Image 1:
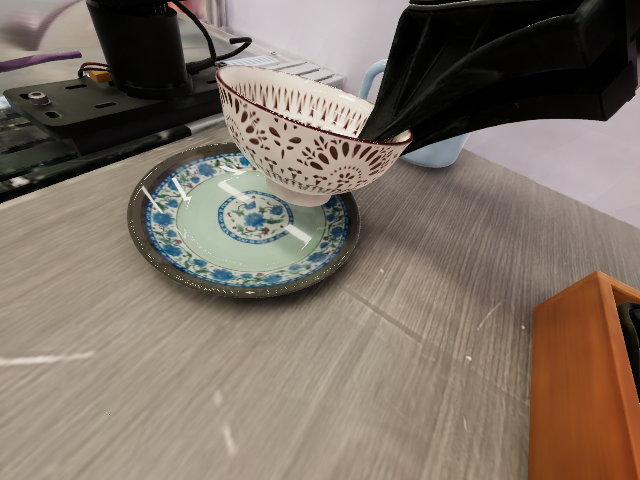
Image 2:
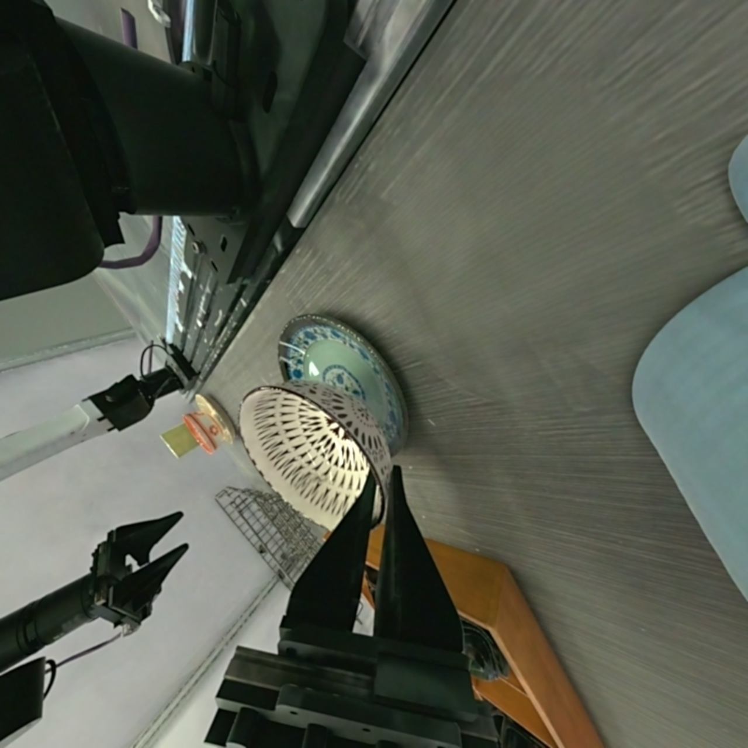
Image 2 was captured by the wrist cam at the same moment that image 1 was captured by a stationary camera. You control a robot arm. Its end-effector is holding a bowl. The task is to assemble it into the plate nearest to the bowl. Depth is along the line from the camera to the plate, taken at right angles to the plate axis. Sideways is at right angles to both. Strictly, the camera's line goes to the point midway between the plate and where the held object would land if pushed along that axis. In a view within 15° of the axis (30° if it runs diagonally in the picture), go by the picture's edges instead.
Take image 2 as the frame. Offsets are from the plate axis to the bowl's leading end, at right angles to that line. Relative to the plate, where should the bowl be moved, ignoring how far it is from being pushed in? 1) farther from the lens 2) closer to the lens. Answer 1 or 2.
1
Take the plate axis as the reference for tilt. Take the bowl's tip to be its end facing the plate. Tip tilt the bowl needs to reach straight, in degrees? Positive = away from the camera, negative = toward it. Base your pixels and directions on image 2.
-10°
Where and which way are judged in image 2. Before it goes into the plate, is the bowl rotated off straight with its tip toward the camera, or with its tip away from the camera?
It's rotated with its tip away from the camera.
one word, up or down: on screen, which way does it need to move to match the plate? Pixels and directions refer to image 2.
up
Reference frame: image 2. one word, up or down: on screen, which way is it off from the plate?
down
